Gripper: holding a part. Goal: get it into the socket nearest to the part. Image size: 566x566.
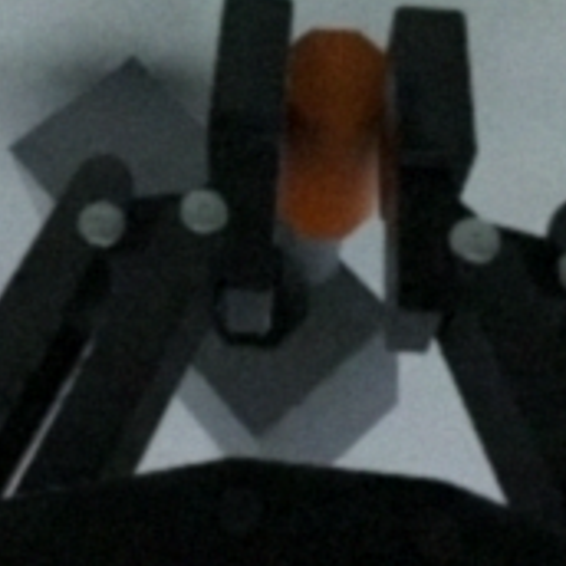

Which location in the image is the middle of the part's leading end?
[315, 278]
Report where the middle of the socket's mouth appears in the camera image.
[253, 293]
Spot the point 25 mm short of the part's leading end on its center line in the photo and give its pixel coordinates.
[323, 196]
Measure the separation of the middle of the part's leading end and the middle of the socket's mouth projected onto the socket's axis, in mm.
2 mm
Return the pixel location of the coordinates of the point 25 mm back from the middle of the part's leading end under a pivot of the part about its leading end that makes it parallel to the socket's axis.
[305, 195]
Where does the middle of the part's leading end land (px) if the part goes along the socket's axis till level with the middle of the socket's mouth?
[315, 284]
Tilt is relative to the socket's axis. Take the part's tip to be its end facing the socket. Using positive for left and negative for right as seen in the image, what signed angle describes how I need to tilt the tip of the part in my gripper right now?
-5.0°
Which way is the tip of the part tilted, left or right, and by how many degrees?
Left, 5.0 degrees
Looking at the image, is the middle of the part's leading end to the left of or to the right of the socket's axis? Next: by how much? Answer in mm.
Right, 9 mm
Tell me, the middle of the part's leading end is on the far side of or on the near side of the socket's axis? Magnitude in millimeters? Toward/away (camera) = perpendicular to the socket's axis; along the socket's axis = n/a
0 mm
